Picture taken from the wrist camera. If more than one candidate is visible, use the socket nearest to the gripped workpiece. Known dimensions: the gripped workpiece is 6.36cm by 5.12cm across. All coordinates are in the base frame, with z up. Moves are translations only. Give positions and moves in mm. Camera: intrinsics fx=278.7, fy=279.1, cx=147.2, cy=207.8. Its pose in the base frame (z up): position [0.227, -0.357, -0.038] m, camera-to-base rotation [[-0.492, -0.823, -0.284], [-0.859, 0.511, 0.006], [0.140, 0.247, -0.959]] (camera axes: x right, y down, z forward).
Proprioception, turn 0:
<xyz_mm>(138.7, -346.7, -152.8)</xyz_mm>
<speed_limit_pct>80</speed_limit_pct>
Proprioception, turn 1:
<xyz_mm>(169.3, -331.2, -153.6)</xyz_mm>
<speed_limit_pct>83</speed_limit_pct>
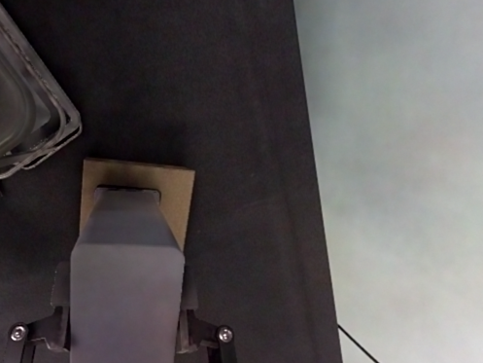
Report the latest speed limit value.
83%
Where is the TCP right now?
(169.3, -331.2, -153.6)
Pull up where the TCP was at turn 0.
(138.7, -346.7, -152.8)
